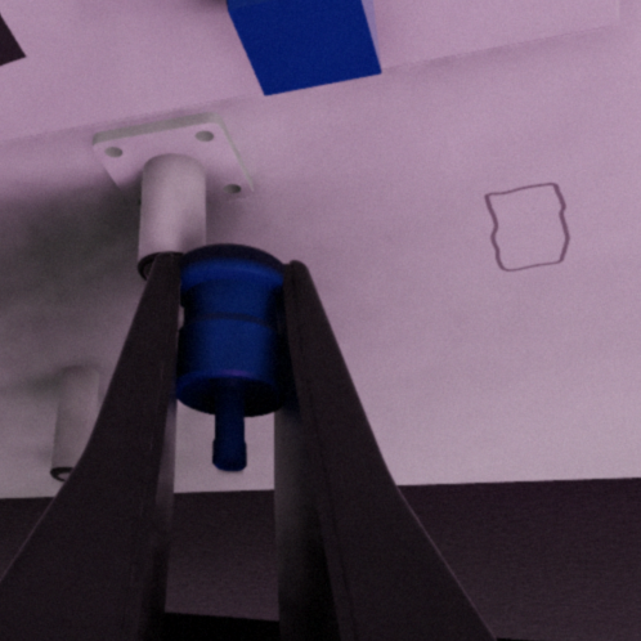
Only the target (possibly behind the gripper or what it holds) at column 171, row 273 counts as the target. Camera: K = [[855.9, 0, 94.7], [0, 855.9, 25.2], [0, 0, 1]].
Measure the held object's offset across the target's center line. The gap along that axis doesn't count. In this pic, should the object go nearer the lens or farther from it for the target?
Farther

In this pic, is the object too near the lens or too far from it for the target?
Too near

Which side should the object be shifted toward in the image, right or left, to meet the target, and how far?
Left, 7.0 mm

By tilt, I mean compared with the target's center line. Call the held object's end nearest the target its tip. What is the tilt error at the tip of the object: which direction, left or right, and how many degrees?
Right, 2°
